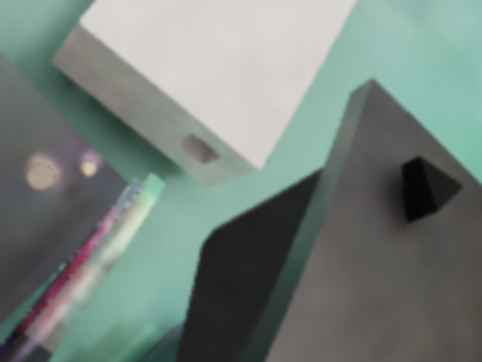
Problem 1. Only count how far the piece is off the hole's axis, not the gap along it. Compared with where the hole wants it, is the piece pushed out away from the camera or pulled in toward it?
Pulled in
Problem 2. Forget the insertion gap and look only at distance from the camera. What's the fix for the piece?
Move it away from the camera.
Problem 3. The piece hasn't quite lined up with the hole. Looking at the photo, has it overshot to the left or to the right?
It has overshot to the left.
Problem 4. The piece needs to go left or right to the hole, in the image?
Right
